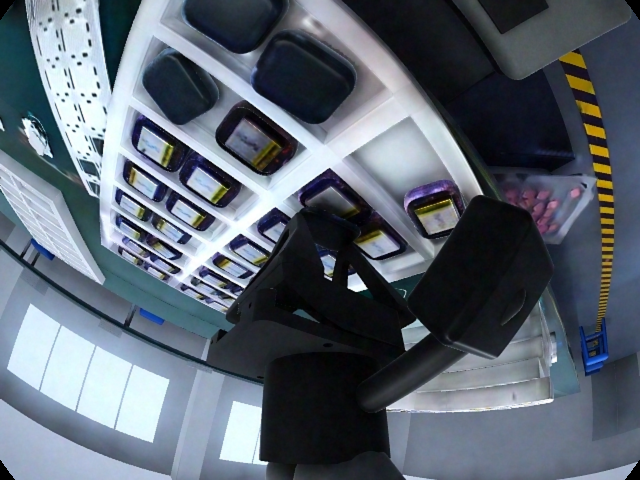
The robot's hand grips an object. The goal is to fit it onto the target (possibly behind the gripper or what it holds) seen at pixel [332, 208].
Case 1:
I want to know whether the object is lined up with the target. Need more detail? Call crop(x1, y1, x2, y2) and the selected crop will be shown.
crop(270, 150, 390, 270)
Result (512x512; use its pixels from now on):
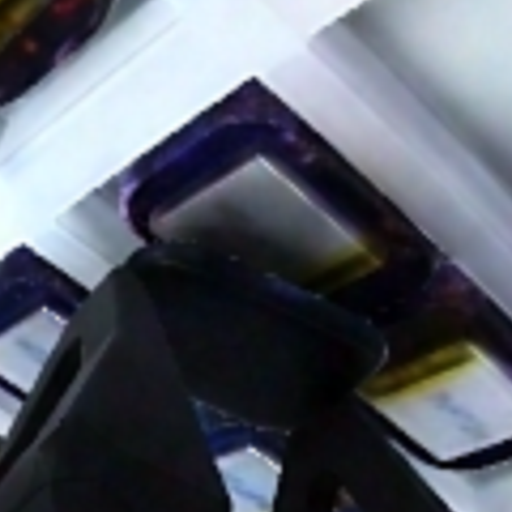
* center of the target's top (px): [265, 248]
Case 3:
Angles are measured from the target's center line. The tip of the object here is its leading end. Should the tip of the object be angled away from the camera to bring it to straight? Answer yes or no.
yes
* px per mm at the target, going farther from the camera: 4.3
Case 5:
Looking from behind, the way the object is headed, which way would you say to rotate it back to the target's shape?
Clockwise.
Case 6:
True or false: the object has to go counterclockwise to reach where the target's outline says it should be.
False.
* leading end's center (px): [233, 339]
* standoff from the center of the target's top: 4.5 mm
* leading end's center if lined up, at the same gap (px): [261, 269]
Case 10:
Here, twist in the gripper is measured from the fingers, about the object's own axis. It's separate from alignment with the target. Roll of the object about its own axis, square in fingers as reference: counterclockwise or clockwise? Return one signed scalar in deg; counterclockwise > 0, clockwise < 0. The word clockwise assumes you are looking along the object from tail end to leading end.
11
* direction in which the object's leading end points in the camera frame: [0.18, -0.82, 0.55]
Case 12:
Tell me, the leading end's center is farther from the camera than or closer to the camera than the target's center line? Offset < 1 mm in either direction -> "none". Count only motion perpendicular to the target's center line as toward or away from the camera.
farther
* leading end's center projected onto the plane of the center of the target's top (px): [237, 319]
